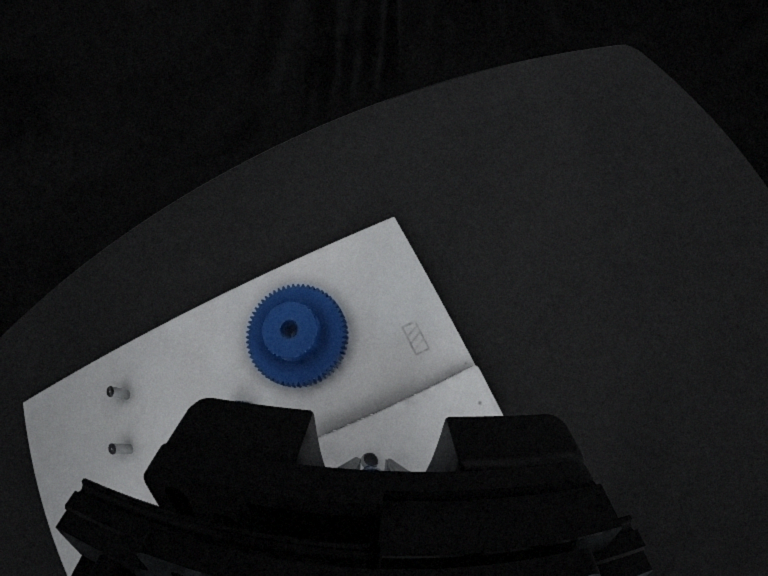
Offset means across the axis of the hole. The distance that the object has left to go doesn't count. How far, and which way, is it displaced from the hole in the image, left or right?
1.4 mm right
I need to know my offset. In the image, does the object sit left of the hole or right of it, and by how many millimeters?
Right of it, 1.4 mm
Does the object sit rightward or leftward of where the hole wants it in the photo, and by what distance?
Rightward, 1.4 mm
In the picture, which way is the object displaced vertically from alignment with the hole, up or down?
Down
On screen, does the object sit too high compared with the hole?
No
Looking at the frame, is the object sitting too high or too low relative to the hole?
Too low
